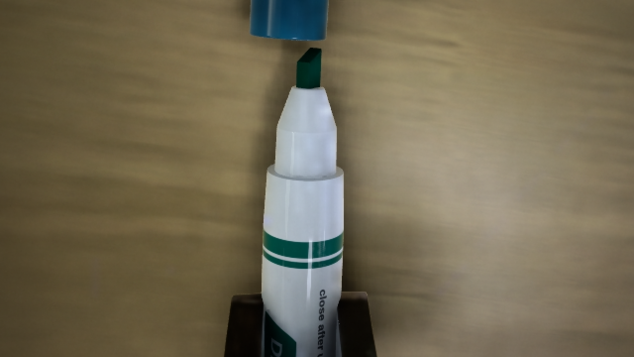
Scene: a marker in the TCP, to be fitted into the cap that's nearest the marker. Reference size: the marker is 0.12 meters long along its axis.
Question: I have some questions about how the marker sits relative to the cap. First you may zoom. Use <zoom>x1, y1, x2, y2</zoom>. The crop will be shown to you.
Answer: <zoom>200, 0, 420, 220</zoom>
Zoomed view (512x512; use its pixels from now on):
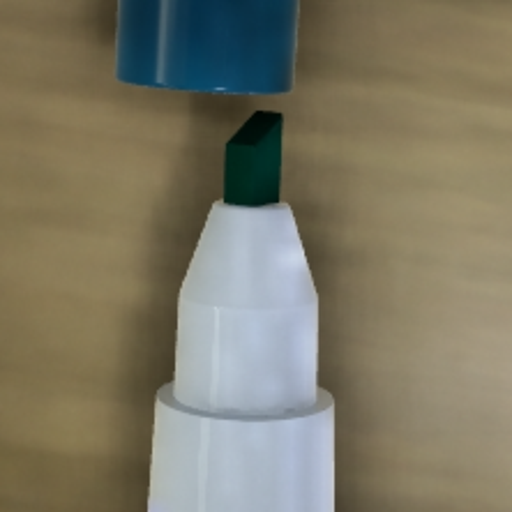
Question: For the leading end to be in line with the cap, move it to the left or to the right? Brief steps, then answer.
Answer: Leading end at (260, 112), cap at (204, 86)
Gap along the axis ≈ 1.8 mm
Pushed straight in, it lands at (262, 89)
Its miss has a component of 57.8 px to the right
Scale that way ≈ 12.08 px/mm
Offset = 57.8 / 12.08 = 4.8 mm
Answer: left
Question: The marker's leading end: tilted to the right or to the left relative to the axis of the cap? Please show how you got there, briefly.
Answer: Leading end at (260, 112)
30 mm back along its center line: (248, 452)
If it were straight, that would be at (238, 451)
The difference has a component of 10.4 px to the right
At about 11.09 px/mm, that's 10.4 / 11.09 = 0.9 mm
Its tail end leans asin(0.9 / 30) = 2° that way, so its leading end points to the left
Answer: left
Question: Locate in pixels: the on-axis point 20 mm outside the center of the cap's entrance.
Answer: (191, 324)
